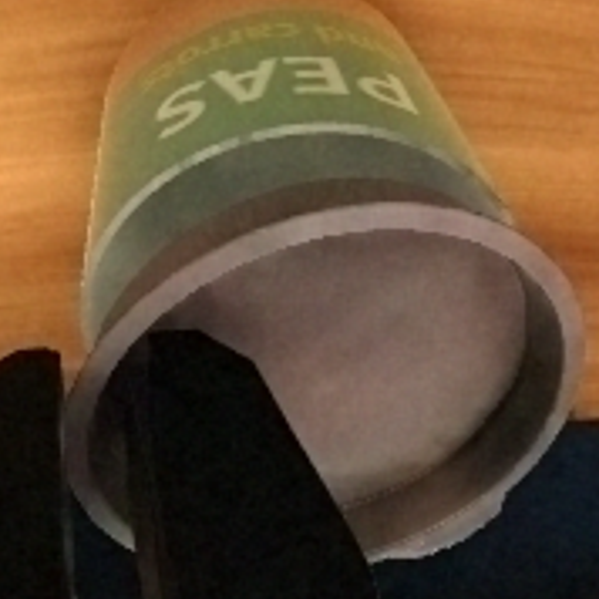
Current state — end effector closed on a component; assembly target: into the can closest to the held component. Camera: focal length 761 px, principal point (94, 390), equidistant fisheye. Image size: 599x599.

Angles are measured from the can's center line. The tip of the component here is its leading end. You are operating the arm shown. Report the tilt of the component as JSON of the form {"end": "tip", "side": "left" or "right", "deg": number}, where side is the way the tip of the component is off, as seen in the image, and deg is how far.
{"end": "tip", "side": "left", "deg": 7}
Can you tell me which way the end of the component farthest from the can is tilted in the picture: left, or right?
Right
